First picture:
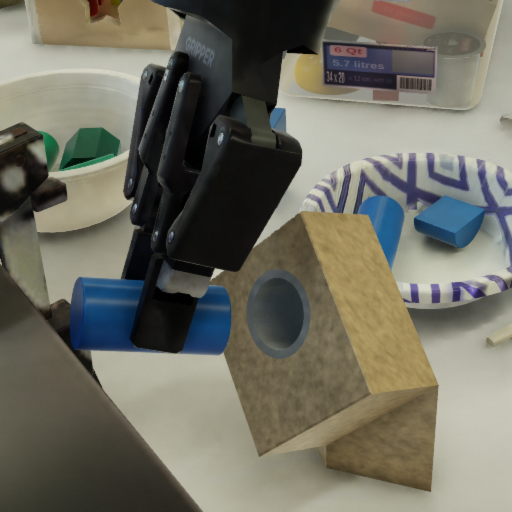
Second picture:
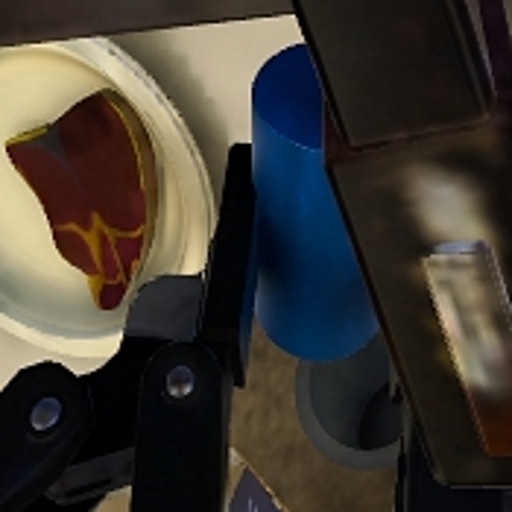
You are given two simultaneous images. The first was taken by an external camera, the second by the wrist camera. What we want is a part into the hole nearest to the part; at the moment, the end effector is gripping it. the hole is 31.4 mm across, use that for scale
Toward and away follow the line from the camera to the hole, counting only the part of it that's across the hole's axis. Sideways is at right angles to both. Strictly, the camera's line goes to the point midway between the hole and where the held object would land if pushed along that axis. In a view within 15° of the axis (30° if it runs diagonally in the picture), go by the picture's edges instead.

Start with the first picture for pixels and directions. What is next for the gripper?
Tilt the part's back end 5° down in the image and 24° toward the camera, pivoting on its leading end. Move the part 1.9 mm up in the image. Then slide it straight in.
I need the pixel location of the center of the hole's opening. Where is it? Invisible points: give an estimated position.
(277, 313)
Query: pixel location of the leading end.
(220, 320)
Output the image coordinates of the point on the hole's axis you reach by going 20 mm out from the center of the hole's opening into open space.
(244, 315)
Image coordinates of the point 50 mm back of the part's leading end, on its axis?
(101, 314)
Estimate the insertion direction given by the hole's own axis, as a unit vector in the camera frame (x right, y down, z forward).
[0.71, 0.01, 0.70]
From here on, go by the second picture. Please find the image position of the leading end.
(318, 296)
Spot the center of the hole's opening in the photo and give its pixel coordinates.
(369, 375)
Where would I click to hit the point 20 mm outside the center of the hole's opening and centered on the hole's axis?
(339, 335)
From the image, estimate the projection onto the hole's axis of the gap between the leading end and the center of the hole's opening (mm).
33.2 mm
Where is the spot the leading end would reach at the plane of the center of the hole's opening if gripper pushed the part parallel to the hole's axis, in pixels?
(368, 366)
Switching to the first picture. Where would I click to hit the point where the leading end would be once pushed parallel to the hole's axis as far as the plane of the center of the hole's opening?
(276, 318)
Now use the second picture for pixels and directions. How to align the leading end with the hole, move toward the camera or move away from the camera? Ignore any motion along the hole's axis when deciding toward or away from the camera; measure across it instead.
Toward
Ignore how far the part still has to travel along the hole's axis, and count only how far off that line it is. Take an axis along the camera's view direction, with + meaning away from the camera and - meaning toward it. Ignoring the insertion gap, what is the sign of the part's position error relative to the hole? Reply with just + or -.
+
